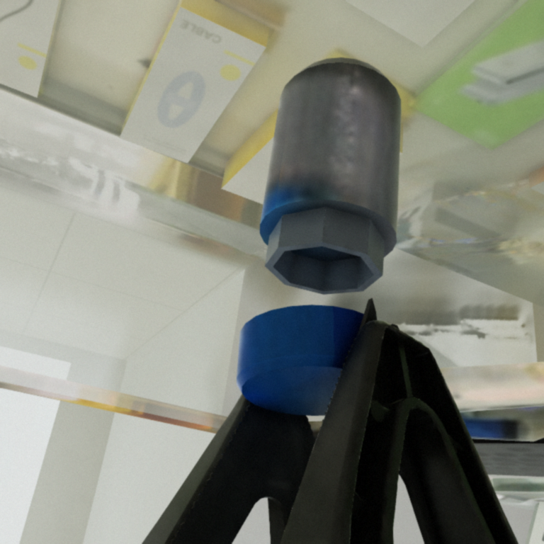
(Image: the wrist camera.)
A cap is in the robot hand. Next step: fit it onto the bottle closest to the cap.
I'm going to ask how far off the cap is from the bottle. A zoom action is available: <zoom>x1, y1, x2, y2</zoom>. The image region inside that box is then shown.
<zoom>200, 210, 430, 440</zoom>
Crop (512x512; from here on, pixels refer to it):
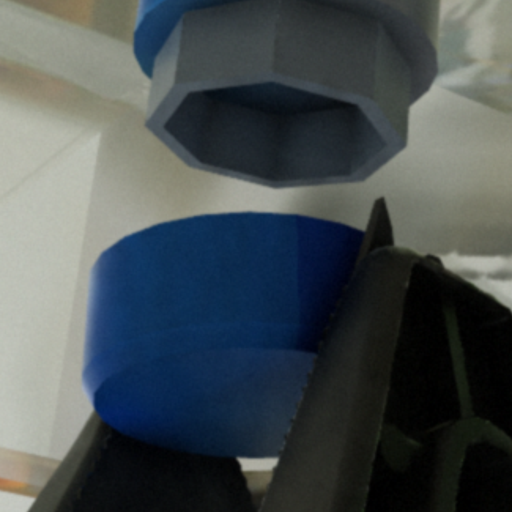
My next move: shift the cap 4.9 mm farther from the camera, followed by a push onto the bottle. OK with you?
Not yet. That move goes the wrong way. Tilt the cap's tail end 5° left and 6° farther from the camera, pivoting on its leading end. Shift the cap 4.9 mm closer to the camera. Then guide it straight on.
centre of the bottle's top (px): [273, 136]
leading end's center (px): [251, 289]
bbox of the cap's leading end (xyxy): [89, 211, 417, 352]
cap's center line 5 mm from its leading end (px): [251, 348]
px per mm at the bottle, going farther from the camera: 5.5
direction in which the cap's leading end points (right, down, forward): [0.04, -0.85, 0.52]
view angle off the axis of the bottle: 64°
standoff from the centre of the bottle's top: 11.2 mm
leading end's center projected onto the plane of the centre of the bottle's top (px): [264, 161]
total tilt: 8°
